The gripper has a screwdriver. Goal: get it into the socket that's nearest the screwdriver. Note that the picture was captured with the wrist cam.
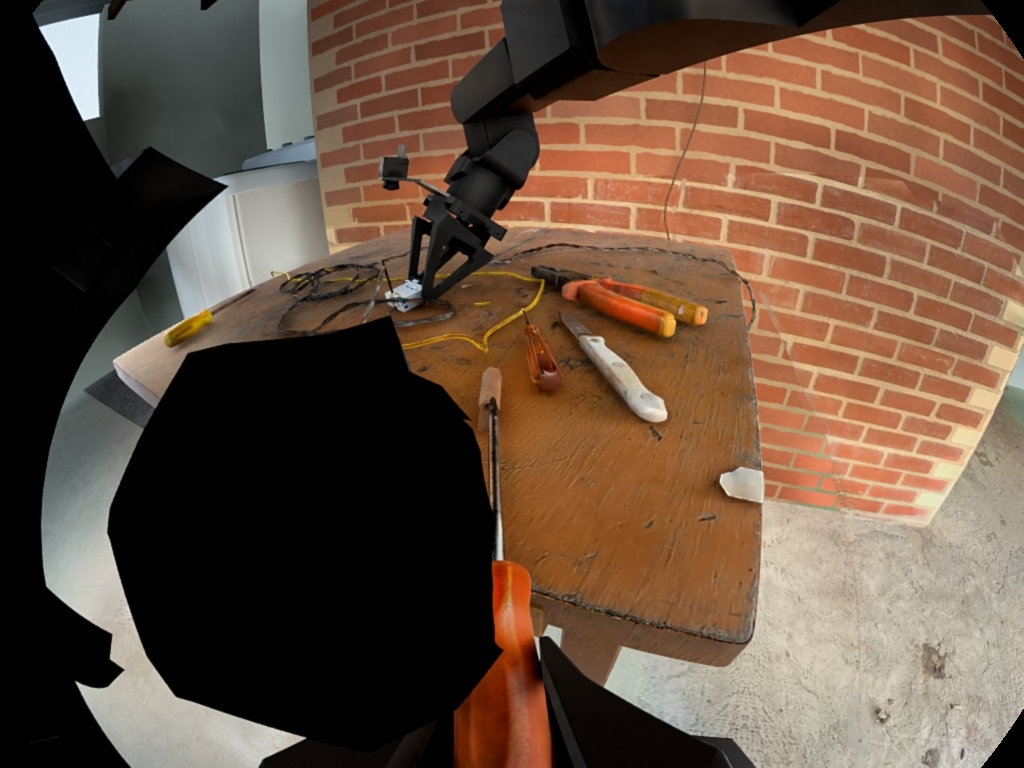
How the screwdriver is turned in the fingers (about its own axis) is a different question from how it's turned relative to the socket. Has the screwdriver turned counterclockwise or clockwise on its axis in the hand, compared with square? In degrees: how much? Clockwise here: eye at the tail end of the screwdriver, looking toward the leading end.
Unclear from this view: somewhere between 13 deg clockwise and 16 deg counterclockwise. I'd look again from closer, or from another side.
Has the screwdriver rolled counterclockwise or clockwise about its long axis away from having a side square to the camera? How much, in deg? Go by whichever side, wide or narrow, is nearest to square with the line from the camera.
Can't tell exactly from this view: probably between 13 deg clockwise and 16 deg counterclockwise. I'd look again from closer, or from another side.
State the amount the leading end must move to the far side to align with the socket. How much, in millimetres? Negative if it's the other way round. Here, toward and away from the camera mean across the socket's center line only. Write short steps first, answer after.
Leading end at (493, 397), socket at (488, 408)
Gap along the axis ≈ 3.3 mm
Pushed straight in, it lands at (493, 393)
Its miss has a component of 14.7 px to the near side
Scale that way ≈ 1.55 px/mm
Offset = 14.7 / 1.55 = 9.5 mm
So: 9.5
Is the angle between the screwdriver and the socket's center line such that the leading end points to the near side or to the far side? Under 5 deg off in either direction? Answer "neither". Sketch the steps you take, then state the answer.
Leading end at (493, 397)
50 mm back along its center line: (494, 461)
If it were straight, that would be at (487, 460)
The difference has a component of 1.3 px to the far side
At about 1.73 px/mm, that's 1.3 / 1.73 = 0.8 mm
Its tail end leans asin(0.8 / 50) = 1° that way, so its leading end points to the near side
So: neither
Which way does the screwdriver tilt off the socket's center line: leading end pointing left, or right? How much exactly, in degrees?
4 deg left
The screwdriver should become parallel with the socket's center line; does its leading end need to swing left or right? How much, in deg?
4 deg right
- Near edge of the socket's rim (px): (489, 403)
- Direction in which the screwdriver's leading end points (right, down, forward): [-0.05, -0.53, 0.84]
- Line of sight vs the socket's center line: 34 deg
